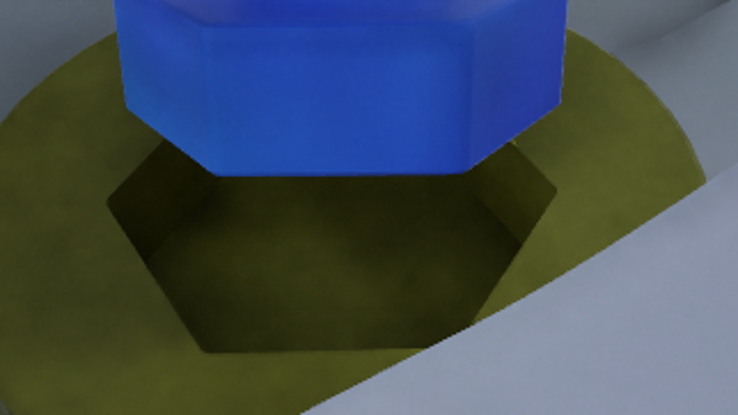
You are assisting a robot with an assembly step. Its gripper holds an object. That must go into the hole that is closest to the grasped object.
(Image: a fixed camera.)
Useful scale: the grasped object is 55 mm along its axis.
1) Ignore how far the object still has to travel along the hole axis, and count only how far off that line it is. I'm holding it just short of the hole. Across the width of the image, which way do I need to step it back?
To the left.
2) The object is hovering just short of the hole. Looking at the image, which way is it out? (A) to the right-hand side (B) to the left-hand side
A
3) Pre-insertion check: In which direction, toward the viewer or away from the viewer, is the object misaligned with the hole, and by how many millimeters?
Away from the viewer, 1.3 mm
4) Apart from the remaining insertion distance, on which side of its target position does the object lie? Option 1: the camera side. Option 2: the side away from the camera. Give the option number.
2
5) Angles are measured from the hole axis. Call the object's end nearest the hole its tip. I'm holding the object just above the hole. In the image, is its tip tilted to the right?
No
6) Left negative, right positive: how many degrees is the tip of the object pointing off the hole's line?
-2°
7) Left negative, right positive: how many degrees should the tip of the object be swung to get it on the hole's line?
2°
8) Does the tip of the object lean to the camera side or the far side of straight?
It leans to the camera side, by 22°.
